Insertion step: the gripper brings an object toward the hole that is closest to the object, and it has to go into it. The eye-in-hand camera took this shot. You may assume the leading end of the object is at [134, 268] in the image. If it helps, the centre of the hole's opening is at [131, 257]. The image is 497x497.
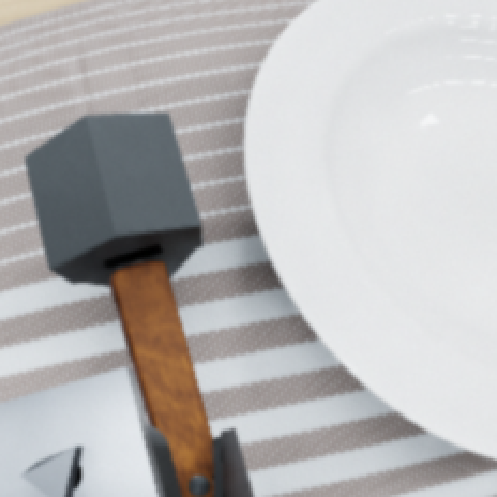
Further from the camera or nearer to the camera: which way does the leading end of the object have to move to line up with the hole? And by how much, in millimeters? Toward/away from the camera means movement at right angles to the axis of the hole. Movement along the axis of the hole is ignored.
Can't tell exactly from this view: somewhere between 11.0 mm nearer and 0.0 mm. I'd look again from closer, or from another side.
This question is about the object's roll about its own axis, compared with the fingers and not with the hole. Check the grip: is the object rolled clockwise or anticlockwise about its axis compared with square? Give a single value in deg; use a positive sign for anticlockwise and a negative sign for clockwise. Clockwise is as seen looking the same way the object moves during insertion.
-11
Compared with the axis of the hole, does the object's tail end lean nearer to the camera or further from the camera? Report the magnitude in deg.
1 deg nearer
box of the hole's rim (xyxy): [101, 245, 162, 268]
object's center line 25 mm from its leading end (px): [159, 355]
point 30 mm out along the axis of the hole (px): [159, 364]
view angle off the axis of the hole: 76 deg
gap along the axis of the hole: 2.7 mm
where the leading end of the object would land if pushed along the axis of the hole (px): [132, 259]
